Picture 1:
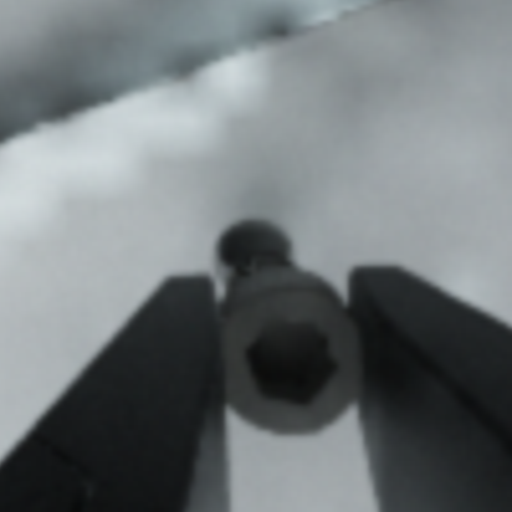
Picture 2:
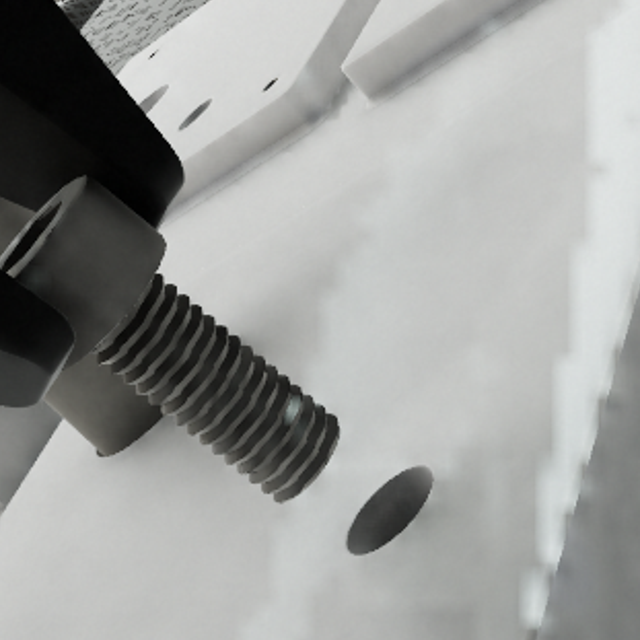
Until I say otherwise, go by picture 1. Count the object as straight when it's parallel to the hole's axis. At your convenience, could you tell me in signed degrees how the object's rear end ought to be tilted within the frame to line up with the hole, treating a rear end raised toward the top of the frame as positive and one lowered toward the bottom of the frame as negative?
+3°
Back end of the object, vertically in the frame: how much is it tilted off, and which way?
3°, down
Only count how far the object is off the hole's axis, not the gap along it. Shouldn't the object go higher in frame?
Yes
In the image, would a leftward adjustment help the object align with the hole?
Yes
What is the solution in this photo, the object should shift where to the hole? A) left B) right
A
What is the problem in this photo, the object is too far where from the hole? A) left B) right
B
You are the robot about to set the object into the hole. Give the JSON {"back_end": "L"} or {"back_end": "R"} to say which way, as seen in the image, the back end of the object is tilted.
{"back_end": "R"}
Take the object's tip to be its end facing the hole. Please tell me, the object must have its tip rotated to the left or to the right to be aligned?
To the right.
